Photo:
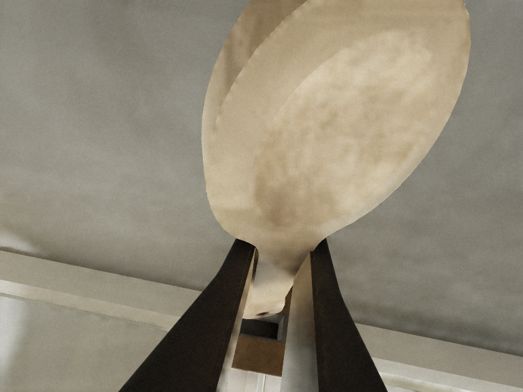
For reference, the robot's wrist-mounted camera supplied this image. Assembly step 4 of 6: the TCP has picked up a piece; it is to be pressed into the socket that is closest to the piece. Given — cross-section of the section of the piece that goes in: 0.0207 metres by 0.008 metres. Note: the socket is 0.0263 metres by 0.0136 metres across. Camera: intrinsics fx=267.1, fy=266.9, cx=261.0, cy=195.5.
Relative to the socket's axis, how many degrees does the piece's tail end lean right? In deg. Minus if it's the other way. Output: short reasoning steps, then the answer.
Leading end at (259, 309)
50 mm back along its center line: (268, 284)
If it were straight, that would be at (265, 284)
The difference has a component of 2.2 px right
At about 2.55 px/mm, that's 2.2 / 2.55 = 0.9 mm
Its tail end leans asin(0.9 / 50) = 1° that way, so its leading end points left
Answer: 1
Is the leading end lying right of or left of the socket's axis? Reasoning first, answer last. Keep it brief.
Leading end at (259, 309), socket at (261, 324)
Gap along the axis ≈ 21.6 mm
Pushed straight in, it lands at (258, 316)
Its miss has a component of 3.1 px left
Scale that way ≈ 1.64 px/mm
Offset = 3.1 / 1.64 = 1.9 mm
Answer: Left
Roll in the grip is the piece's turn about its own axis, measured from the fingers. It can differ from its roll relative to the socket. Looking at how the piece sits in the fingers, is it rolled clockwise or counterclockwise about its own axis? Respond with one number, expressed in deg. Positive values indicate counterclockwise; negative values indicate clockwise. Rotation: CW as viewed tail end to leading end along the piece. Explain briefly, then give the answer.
Across its leading end, its midline runs from (250, 311) to (269, 308)
Square in the fingers, that would run from (250, 307) to (269, 311)
So it's rolled about 20° counterclockwise
Answer: 20
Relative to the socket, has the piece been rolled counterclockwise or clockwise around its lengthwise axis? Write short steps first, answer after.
Across its leading end, its midline runs from (250, 311) to (269, 308)
Matched to the socket, that would run from (250, 308) to (269, 311)
So it's rolled about 19° counterclockwise
Answer: Counterclockwise
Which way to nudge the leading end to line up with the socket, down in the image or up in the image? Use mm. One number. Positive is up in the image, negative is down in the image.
-4.0
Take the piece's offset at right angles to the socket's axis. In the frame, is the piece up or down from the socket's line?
It's up from the line in the frame.
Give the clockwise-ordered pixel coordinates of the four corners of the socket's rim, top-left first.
(242, 308), (283, 315), (281, 340), (237, 332)
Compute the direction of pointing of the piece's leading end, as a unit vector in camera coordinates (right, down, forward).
[-0.07, 0.56, 0.83]
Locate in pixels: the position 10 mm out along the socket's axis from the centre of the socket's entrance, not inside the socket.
(262, 321)
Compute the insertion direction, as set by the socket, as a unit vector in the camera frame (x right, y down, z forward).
[-0.05, 0.56, 0.83]
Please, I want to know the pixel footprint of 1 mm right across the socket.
1.6
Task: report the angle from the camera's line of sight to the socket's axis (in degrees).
9
